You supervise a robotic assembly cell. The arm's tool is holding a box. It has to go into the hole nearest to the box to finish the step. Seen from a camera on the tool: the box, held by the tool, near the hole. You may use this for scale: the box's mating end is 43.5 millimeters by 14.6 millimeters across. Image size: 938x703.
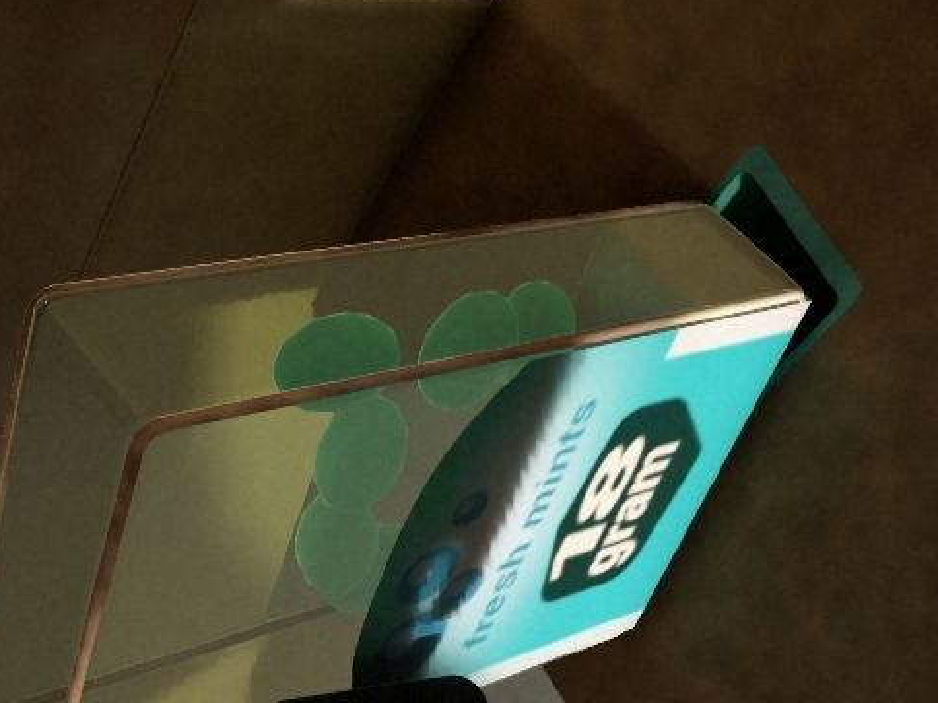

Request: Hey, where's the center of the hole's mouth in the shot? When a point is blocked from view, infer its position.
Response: x=659, y=383
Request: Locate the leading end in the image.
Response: x=666, y=426
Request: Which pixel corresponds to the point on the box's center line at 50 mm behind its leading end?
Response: x=242, y=547
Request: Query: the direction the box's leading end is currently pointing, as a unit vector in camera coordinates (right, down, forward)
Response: [0.74, -0.22, 0.64]
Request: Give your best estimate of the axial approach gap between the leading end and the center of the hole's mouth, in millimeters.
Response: 1.2 mm
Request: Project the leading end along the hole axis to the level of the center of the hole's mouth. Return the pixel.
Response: x=675, y=424
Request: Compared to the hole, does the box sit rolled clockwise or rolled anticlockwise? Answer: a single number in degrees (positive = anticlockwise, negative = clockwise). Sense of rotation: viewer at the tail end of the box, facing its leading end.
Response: +14
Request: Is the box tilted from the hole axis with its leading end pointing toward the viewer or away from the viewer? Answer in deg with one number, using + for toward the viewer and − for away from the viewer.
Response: 0
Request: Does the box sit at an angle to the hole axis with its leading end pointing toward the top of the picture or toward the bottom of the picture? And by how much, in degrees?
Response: down, 1°
